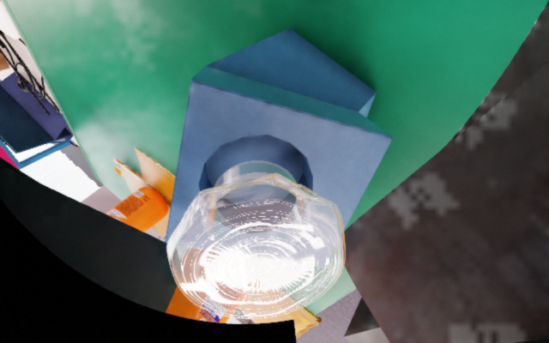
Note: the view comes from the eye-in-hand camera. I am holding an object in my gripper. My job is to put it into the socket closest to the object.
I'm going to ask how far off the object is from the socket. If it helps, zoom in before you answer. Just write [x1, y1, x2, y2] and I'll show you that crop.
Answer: [170, 60, 400, 290]
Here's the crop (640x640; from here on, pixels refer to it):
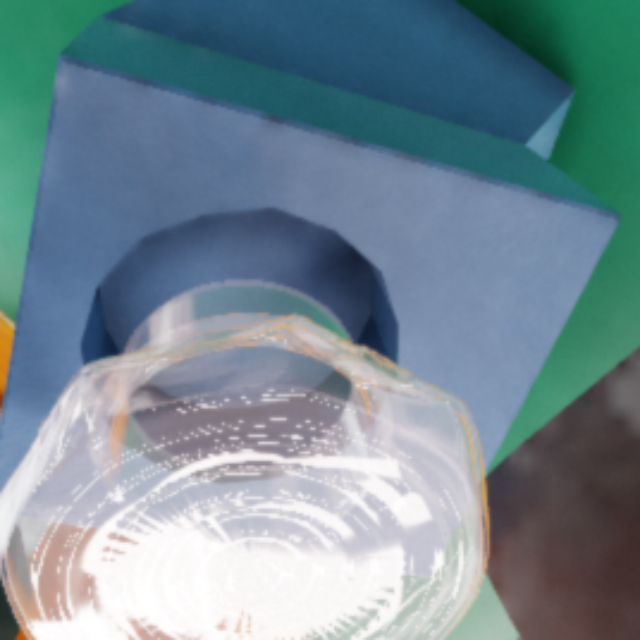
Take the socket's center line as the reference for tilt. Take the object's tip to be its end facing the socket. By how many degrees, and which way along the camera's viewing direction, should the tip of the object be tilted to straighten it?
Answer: 3.0° away from the camera
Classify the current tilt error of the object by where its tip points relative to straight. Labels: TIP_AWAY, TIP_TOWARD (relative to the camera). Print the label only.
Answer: TIP_TOWARD
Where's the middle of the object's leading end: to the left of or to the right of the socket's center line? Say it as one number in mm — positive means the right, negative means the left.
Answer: -1
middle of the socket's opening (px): [243, 359]
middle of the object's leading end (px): [240, 384]
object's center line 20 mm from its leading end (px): [246, 464]
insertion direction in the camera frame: [-0.10, -0.47, 0.88]
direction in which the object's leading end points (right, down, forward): [-0.10, -0.51, 0.85]
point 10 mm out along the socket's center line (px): [246, 390]
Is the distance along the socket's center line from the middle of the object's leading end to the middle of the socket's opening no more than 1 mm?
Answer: no
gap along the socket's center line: 8 mm
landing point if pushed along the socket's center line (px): [238, 359]
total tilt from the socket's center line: 3.0 deg
